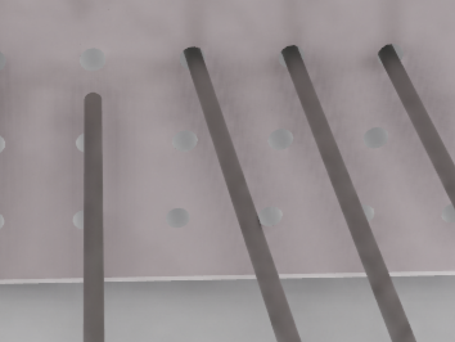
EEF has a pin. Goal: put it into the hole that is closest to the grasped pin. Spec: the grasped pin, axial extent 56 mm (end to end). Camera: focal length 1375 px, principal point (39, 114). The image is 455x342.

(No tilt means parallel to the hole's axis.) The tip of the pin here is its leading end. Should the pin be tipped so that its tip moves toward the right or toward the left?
Its tip should move toward the left.
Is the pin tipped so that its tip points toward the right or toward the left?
Its tip points toward the right.
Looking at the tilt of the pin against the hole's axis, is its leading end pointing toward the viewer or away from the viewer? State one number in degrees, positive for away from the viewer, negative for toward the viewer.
-9
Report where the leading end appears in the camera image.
(93, 95)
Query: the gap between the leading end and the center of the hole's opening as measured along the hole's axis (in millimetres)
6.9
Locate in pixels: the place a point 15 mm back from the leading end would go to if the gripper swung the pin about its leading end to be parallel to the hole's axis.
(104, 185)
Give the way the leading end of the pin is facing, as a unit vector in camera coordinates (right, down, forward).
[0.03, -0.66, 0.76]
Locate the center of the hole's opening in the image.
(92, 59)
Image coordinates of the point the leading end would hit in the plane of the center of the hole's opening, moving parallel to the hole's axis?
(88, 59)
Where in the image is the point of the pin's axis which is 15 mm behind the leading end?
(93, 207)
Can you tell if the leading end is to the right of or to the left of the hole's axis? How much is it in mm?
0.4 mm left
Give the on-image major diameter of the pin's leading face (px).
18
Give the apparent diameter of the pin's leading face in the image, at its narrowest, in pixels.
14
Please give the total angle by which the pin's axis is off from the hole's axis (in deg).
10
